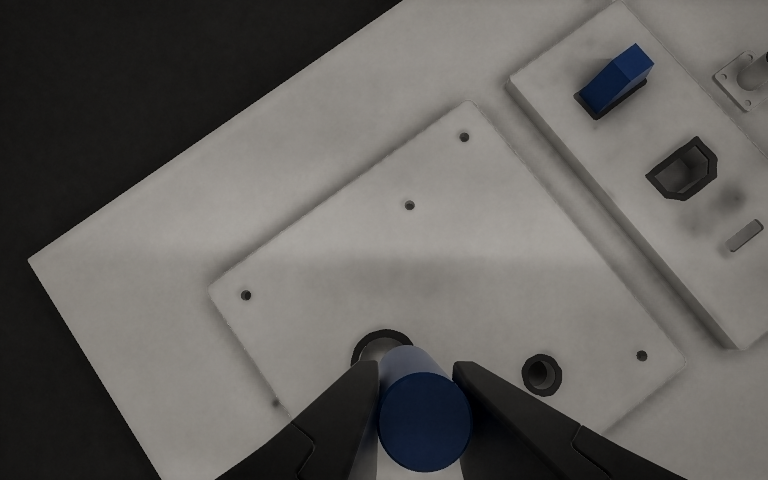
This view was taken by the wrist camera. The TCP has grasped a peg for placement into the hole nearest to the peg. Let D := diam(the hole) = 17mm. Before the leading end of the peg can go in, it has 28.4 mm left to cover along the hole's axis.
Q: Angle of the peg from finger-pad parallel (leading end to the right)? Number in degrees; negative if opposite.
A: +1
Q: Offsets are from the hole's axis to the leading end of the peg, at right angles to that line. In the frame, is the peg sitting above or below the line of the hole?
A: Below
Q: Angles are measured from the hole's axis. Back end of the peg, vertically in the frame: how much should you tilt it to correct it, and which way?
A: 4°, up
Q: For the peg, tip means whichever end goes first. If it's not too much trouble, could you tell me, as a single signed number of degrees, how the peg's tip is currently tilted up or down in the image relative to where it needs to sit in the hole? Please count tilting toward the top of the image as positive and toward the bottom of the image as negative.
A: +4°
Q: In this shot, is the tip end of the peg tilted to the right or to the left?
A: It's tilted to the left.
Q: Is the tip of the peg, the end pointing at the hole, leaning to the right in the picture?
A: No
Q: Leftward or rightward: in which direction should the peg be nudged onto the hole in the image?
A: Leftward
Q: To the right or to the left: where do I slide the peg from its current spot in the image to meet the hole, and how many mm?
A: To the left, 6.5 mm
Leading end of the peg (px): (407, 376)
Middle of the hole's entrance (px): (384, 364)
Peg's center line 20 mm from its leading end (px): (412, 390)
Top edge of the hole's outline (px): (384, 337)
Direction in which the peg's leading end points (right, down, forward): [-0.02, 0.11, 0.99]
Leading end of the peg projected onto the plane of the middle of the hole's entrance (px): (405, 367)
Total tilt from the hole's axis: 4 degrees
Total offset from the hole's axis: 6.5 mm
